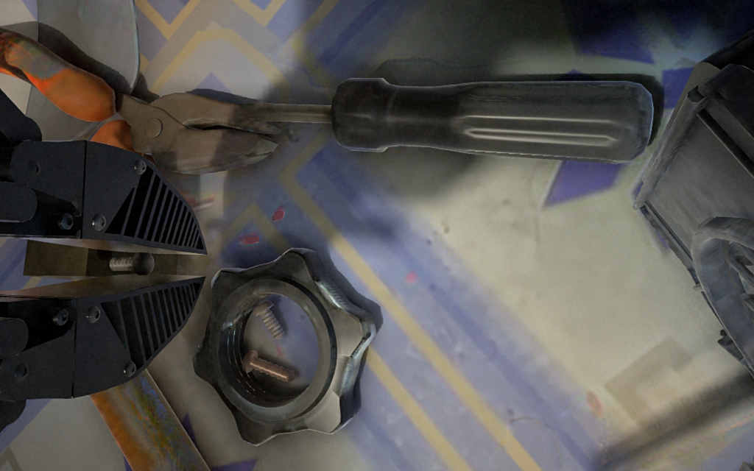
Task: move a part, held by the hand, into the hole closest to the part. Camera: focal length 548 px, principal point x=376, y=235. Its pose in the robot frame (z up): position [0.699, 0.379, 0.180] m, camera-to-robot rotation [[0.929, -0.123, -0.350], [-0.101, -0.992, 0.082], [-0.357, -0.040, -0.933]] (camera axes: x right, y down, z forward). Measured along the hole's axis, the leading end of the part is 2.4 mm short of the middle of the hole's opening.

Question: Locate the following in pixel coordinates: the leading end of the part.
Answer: x=110, y=264
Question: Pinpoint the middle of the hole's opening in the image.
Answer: x=104, y=251
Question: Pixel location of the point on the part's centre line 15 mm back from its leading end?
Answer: x=145, y=263
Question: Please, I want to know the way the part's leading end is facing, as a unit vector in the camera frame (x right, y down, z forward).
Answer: [-0.94, 0.04, 0.35]
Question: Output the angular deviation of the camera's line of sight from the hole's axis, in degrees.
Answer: 43°
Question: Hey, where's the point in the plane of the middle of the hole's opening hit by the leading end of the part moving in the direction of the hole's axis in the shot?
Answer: x=105, y=264
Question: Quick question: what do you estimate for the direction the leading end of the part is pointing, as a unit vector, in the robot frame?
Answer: [-1.00, 0.08, 0.01]
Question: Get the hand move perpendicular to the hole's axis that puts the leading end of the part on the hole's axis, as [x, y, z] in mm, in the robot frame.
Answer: [0.4, 4.2, 0.2]
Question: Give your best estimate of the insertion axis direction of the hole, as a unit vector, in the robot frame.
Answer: [-0.99, 0.10, 0.00]
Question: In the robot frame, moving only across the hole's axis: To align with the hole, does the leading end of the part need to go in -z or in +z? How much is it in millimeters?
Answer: 0 mm
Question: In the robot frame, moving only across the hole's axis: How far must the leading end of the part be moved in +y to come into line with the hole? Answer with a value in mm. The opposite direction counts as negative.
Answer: 4
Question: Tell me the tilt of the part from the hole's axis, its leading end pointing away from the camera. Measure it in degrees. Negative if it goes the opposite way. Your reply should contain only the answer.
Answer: 0
